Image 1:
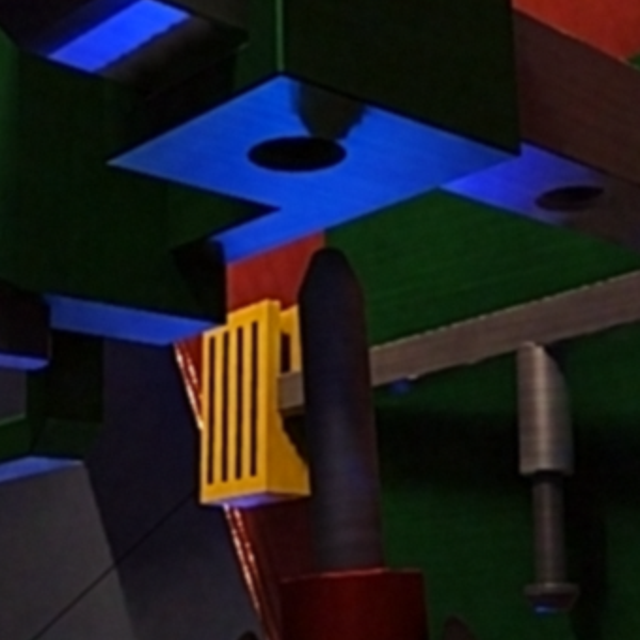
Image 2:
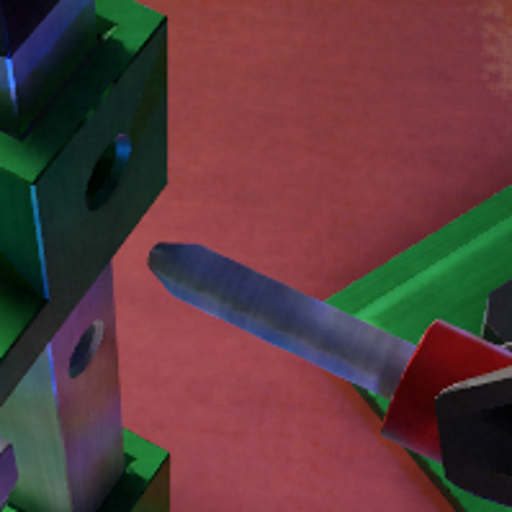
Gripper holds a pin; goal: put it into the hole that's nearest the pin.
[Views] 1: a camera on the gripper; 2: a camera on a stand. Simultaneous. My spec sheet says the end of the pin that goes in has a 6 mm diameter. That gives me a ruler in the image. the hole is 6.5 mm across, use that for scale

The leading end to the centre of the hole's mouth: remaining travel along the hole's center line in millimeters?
7.1 mm
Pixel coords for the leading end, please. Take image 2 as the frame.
(151, 254)
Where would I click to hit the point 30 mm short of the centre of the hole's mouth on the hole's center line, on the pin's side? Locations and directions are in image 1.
(307, 499)
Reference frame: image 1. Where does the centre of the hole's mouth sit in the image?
(296, 152)
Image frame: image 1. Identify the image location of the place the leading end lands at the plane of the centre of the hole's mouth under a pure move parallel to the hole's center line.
(325, 175)
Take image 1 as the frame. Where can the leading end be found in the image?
(327, 251)
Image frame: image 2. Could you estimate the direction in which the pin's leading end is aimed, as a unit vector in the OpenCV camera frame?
[-0.88, -0.43, 0.22]
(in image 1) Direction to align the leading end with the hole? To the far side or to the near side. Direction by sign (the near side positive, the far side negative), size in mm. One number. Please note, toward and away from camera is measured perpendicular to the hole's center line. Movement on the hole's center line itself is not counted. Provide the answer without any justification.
6.0
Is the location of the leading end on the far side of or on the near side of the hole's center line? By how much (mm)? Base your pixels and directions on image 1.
Far side, 6.0 mm
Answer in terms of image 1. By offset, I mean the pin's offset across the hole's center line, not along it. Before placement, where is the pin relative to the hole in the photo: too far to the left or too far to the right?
It's too far to the right.
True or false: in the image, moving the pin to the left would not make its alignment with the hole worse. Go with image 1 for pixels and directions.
True
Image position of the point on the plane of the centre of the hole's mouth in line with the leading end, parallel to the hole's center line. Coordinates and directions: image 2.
(93, 224)
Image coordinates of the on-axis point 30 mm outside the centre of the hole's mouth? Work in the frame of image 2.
(367, 303)
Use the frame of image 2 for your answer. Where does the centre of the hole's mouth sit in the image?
(106, 172)
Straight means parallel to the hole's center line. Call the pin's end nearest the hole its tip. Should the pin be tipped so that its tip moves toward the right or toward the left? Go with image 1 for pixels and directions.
Its tip should move toward the right.
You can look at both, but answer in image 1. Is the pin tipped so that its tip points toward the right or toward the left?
Its tip points toward the left.
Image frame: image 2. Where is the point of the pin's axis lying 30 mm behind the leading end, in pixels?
(416, 379)
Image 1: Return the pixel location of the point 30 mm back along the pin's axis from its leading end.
(351, 589)
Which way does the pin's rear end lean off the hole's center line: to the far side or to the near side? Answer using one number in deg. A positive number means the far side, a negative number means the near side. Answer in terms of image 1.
-1
